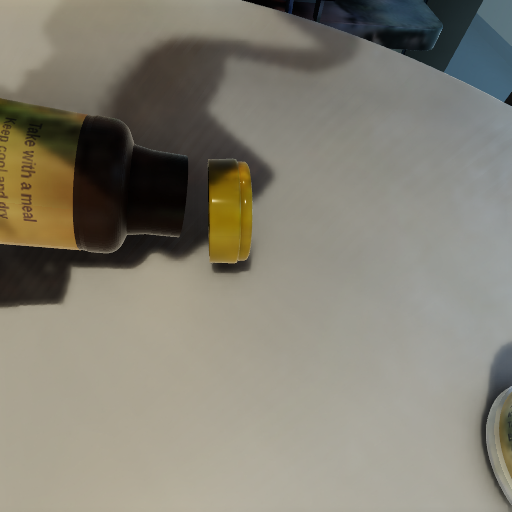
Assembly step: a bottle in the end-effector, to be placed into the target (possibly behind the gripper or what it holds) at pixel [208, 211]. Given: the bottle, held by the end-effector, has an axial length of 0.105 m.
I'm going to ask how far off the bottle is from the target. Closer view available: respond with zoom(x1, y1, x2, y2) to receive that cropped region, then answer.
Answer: zoom(0, 0, 310, 310)
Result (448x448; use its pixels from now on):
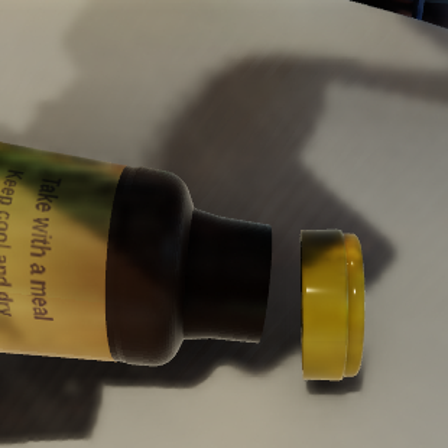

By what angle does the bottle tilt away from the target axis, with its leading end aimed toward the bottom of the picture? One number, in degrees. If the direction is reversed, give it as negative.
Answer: +6.9

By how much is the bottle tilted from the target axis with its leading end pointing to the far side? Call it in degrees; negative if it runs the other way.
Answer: +8.6

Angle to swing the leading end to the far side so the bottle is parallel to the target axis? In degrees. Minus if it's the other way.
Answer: -8.6
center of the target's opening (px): [301, 306]
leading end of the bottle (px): [263, 284]
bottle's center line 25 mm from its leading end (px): [166, 272]
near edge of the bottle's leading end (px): [269, 284]
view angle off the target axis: 89.2°
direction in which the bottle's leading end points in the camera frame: [0.95, 0.08, 0.30]
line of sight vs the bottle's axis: 84.8°
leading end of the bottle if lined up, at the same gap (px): [263, 306]
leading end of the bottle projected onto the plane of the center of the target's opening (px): [301, 285]
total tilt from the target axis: 11.0°
